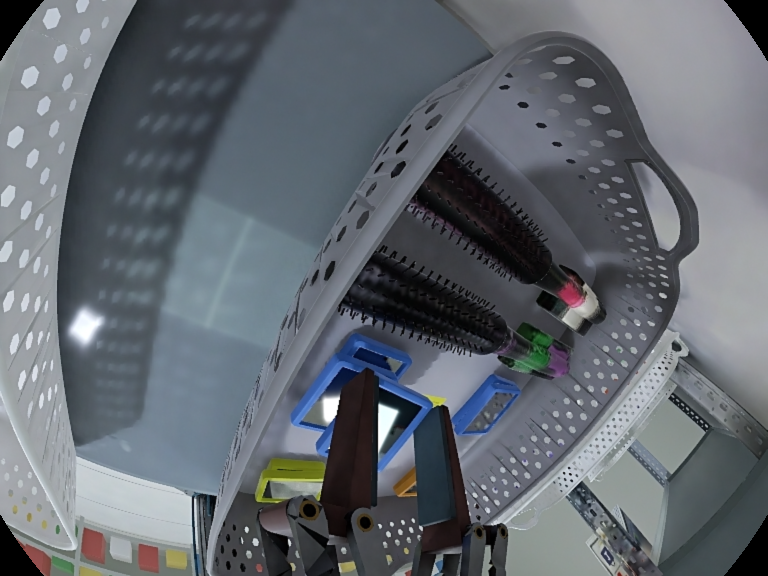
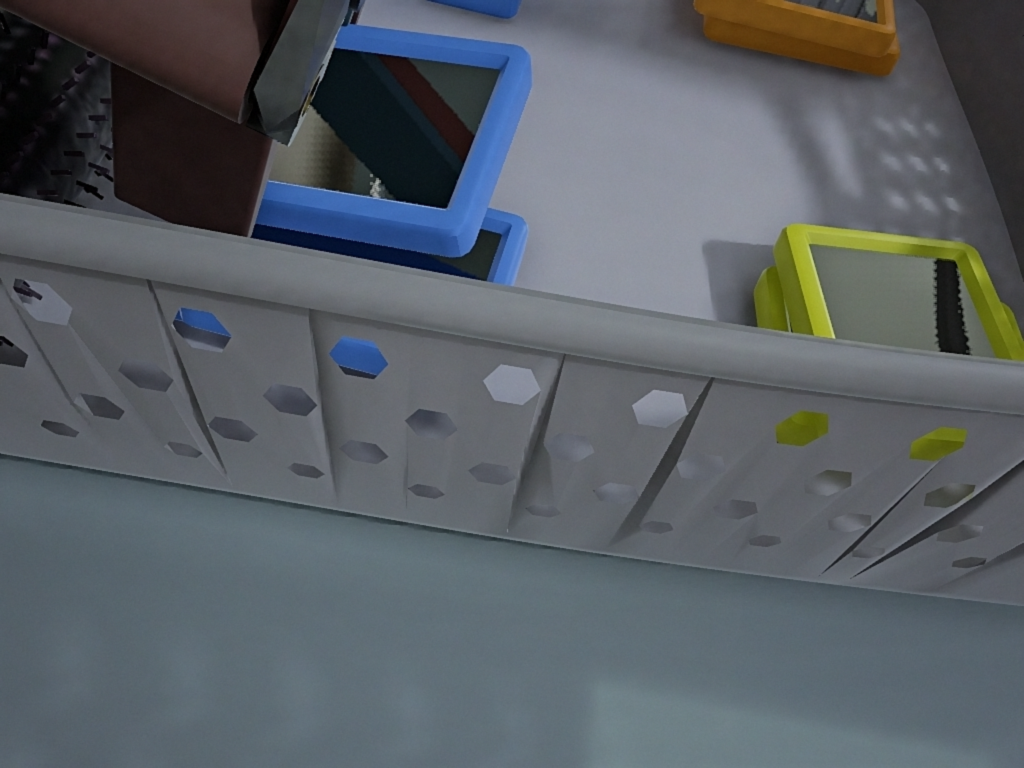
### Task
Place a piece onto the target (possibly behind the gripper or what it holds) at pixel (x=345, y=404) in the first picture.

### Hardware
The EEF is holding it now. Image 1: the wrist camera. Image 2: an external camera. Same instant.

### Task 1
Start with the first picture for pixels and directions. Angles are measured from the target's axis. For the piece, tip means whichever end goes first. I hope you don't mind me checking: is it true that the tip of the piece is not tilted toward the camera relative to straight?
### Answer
Yes
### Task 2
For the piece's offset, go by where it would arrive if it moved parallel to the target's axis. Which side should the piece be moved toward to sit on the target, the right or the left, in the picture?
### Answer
left
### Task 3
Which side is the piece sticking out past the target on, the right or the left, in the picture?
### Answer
right
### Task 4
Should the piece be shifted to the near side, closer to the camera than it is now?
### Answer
Yes
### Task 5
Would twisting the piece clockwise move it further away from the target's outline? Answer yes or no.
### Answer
Yes
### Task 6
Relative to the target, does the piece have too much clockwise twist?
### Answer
Yes.
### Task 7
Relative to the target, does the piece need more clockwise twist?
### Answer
No.
